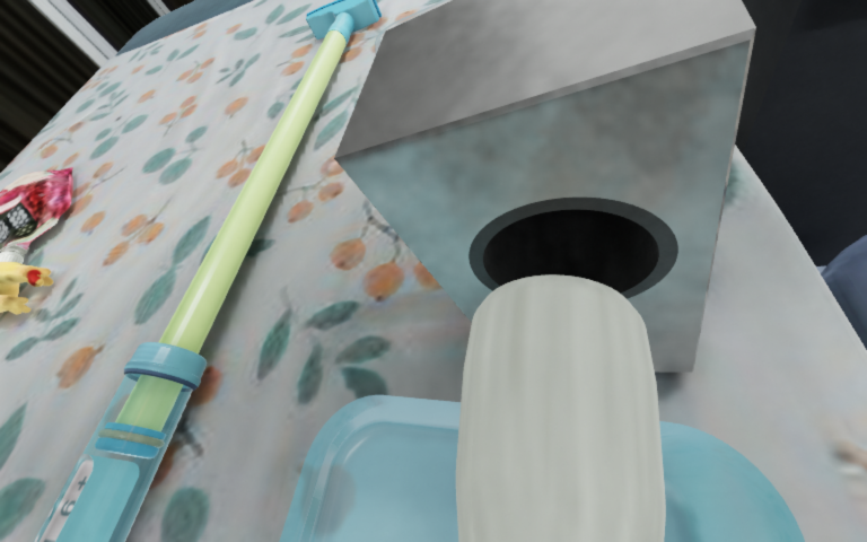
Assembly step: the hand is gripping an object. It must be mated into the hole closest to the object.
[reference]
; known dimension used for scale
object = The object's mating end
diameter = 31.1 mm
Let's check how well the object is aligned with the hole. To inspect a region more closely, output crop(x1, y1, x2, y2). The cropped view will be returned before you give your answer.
crop(310, 22, 830, 542)
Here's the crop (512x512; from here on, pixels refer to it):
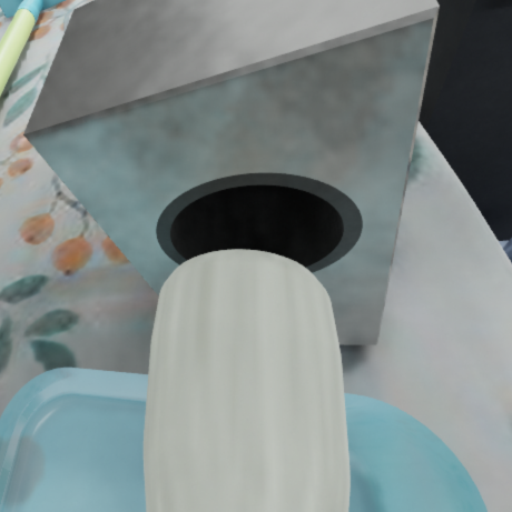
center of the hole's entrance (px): x=251, y=238
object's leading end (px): x=239, y=286
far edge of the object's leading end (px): x=241, y=318
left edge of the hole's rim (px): x=171, y=240
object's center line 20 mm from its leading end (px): x=239, y=391
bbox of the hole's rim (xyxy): [170, 185, 343, 276]
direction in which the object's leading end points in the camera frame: [0.18, -0.81, 0.56]
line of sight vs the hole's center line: 57°
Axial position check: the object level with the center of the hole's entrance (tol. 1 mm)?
no
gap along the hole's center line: 10.7 mm
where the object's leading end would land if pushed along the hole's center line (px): x=239, y=240
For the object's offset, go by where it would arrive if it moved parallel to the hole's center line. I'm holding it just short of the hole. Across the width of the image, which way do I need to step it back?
To the right.
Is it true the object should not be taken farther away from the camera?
Yes
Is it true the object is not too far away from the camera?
No
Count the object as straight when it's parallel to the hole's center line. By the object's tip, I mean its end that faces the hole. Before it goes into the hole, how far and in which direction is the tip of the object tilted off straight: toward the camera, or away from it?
3° away from the camera
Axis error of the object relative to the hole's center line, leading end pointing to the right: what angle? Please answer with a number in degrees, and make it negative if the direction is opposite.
1
